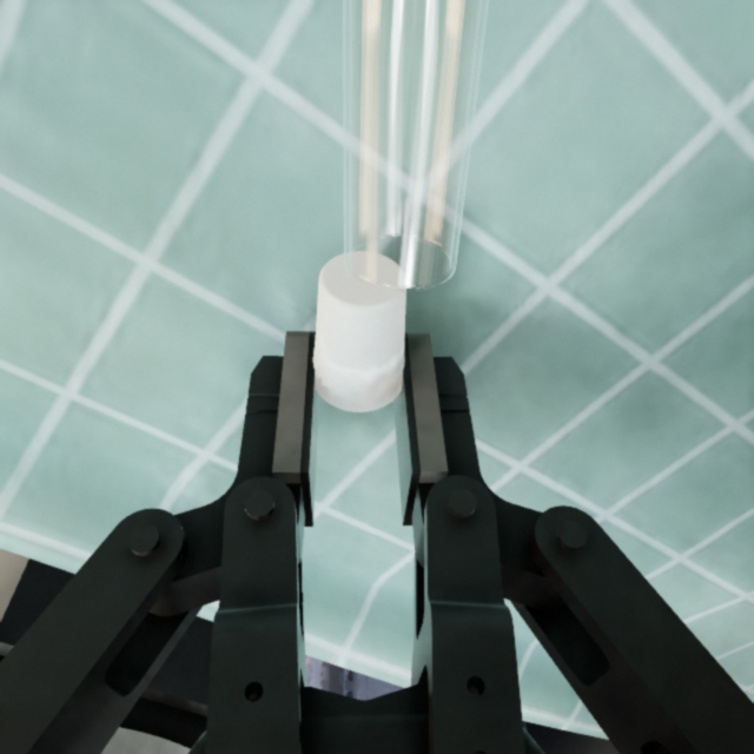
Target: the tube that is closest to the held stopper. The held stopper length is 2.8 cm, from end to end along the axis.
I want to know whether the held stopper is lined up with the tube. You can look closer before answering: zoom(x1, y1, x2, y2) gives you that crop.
zoom(180, 190, 500, 510)
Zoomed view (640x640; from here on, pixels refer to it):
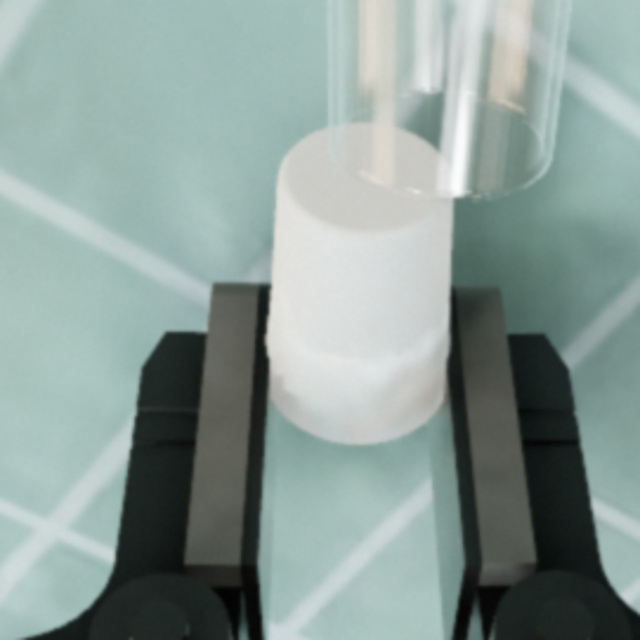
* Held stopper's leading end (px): [366, 174]
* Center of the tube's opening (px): [440, 146]
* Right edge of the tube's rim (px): [542, 149]
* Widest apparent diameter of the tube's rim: 205 px
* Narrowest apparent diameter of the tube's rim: 99 px
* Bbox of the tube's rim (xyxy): [338, 98, 542, 199]
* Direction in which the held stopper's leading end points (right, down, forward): [0.05, -0.64, -0.77]
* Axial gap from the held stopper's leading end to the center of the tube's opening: 3.1 mm
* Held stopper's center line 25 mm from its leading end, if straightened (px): [362, 387]
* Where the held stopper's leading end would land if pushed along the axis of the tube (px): [366, 144]
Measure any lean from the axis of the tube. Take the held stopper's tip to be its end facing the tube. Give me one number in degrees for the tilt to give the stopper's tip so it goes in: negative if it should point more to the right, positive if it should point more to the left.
+2°
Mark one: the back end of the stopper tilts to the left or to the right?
left
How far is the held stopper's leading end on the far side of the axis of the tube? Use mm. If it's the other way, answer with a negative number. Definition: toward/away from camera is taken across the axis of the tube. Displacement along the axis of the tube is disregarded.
-0.2
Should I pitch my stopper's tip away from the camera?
Yes.
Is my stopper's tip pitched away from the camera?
No.
